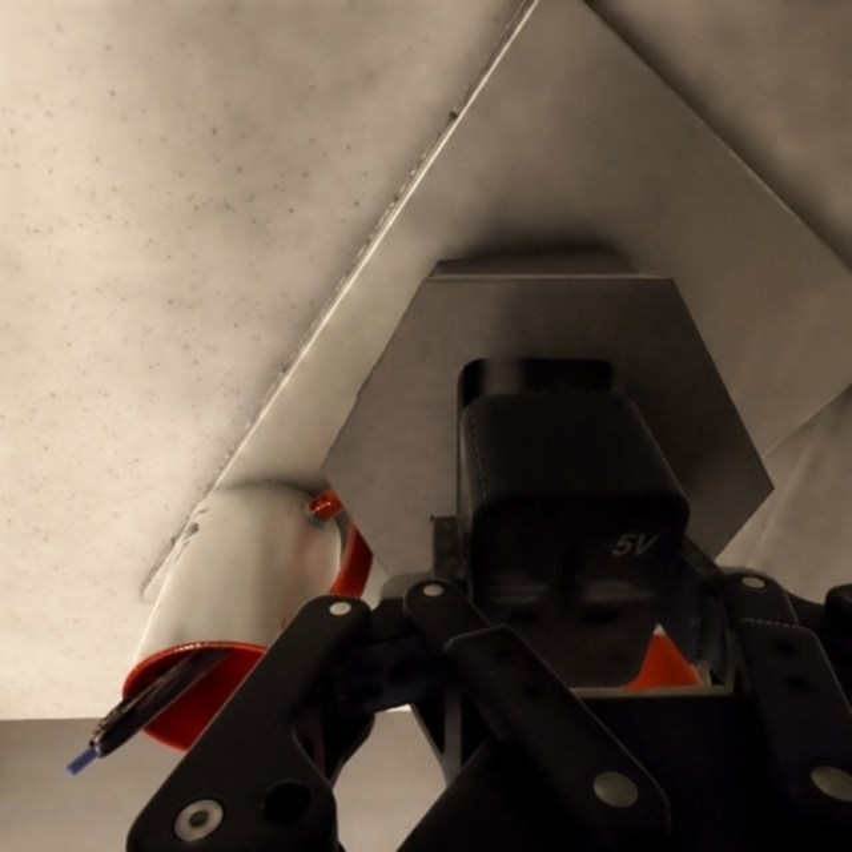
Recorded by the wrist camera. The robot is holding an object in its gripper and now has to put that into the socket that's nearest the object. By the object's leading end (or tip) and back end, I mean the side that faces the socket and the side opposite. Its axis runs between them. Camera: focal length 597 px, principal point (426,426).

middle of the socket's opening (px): (535,478)
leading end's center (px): (539,498)
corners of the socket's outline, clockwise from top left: (457,356), (627,359), (607,591), (455,581)
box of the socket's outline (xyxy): [455, 356, 627, 591]
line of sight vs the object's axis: 44°
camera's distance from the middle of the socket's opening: 20.1 cm
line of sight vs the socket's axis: 21°
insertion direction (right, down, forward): [0.14, -0.27, 0.95]
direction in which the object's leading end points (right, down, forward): [-0.01, -0.58, 0.81]
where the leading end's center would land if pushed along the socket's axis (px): (537,477)
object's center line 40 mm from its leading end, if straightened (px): (545,562)
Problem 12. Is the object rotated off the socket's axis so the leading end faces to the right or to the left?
left
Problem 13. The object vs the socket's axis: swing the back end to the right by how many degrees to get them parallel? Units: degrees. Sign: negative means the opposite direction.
-6
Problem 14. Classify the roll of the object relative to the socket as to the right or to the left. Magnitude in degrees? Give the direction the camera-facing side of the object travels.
0°
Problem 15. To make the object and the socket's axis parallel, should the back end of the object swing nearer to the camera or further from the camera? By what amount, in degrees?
nearer, 21°
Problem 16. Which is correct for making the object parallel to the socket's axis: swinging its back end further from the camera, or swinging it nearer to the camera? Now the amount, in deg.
nearer, 21°
